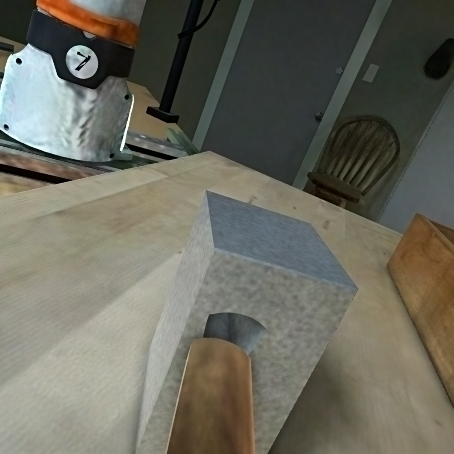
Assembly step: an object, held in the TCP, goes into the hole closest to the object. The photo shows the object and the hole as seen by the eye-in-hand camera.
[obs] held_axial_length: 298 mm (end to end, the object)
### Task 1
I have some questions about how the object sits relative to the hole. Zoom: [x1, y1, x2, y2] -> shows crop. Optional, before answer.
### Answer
[80, 220, 310, 450]
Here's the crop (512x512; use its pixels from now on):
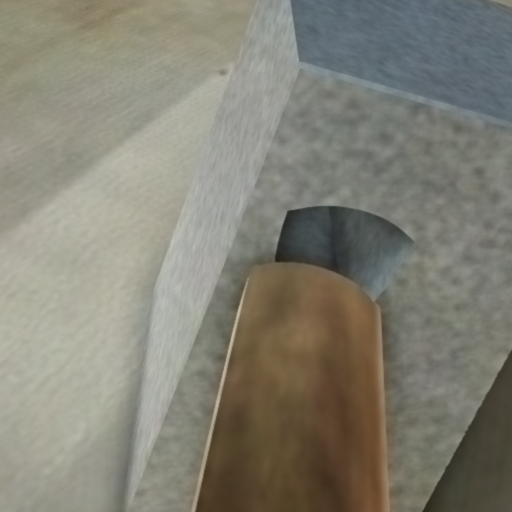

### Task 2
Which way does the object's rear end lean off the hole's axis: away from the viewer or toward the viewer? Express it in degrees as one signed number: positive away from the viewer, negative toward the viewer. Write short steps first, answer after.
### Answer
Leading end at (299, 319)
10 mm back along its center line: (290, 401)
If it were straight, that would be at (307, 403)
The difference has a component of 3.1 px toward the viewer
At about 8.83 px/mm, that's 3.1 / 8.83 = 0.4 mm
Its rear end leans asin(0.4 / 10) = 2° that way, so its leading end points away from the viewer
Answer: -2

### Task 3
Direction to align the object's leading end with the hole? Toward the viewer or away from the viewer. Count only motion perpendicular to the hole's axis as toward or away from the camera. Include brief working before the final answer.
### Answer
Leading end at (299, 319), hole at (335, 264)
Gap along the axis ≈ 11.8 mm
Pushed straight in, it lands at (292, 241)
Its miss has a component of 28.3 px toward the viewer
Scale that way ≈ 7.51 px/mm
Offset = 28.3 / 7.51 = 3.8 mm
Answer: Away

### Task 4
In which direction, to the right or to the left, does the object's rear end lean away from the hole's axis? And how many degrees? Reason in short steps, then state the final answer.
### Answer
Leading end at (299, 319)
10 mm back along its center line: (290, 401)
If it were straight, that would be at (307, 403)
The difference has a component of 16.1 px to the left
At about 11.9 px/mm, that's 16.1 / 11.9 = 1.4 mm
Its rear end leans asin(1.4 / 10) = 8° that way, so its leading end points to the right
Answer: Left, 8°
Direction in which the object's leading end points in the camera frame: [0.05, -0.37, 0.93]
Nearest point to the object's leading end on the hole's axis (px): (347, 343)
